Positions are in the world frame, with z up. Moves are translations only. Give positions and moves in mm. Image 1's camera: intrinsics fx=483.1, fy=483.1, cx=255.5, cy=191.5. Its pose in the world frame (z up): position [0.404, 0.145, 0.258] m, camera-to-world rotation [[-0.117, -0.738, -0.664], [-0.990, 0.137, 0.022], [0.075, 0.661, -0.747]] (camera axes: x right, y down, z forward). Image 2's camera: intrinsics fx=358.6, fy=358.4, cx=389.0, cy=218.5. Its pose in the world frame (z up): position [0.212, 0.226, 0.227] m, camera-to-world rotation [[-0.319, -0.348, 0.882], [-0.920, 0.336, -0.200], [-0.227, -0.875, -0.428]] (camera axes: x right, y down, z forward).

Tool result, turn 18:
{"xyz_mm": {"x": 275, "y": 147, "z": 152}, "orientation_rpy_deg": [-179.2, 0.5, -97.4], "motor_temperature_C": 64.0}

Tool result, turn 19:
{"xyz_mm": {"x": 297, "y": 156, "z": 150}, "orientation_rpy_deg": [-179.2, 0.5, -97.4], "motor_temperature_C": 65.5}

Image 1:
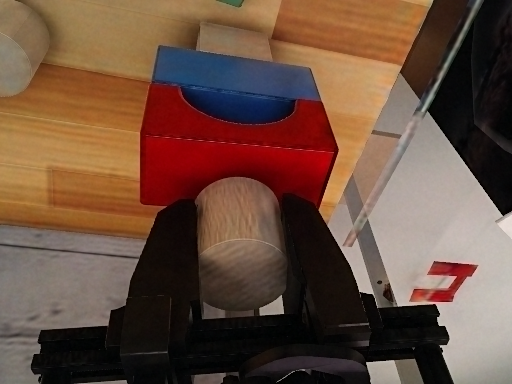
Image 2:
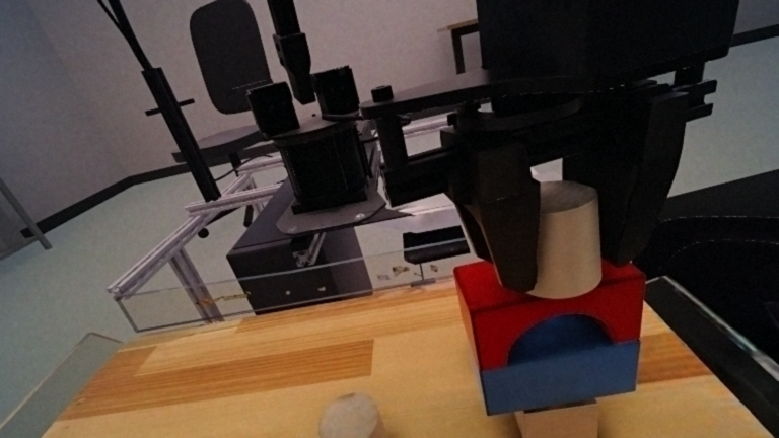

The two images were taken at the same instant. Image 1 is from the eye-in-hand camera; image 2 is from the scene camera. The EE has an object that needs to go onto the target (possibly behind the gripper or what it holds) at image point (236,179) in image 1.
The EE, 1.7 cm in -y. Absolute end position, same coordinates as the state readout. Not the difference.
{"x": 297, "y": 139, "z": 150}
